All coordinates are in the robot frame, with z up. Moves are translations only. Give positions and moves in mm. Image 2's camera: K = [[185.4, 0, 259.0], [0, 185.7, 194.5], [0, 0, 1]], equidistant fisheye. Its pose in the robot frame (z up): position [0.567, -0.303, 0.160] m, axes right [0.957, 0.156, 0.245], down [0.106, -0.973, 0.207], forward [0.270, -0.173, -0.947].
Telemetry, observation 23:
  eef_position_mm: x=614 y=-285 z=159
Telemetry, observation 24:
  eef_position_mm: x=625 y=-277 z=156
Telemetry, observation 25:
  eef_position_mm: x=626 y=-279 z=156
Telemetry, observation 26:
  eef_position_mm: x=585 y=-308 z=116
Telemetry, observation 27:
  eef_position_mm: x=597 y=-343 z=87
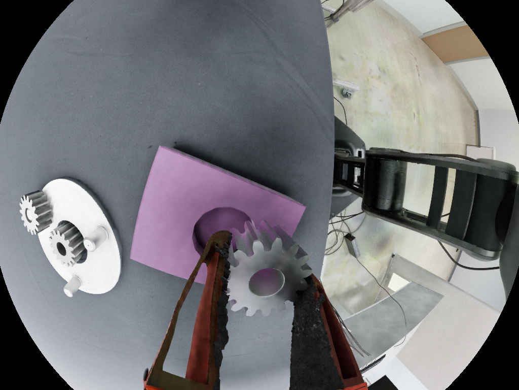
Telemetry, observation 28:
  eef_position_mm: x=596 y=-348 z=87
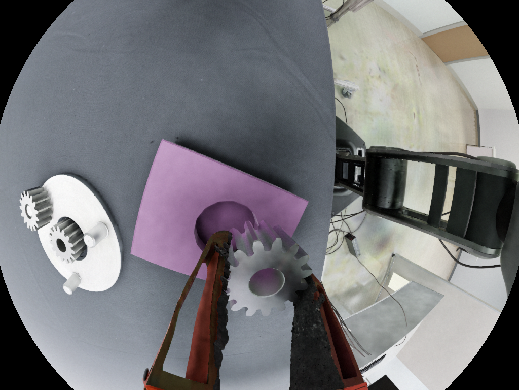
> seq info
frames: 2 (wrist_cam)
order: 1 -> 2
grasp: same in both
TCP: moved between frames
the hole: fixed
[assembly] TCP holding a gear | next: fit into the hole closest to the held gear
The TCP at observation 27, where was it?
x=597 y=-343 z=87
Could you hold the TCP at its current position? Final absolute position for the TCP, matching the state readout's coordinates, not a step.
x=596 y=-348 z=87
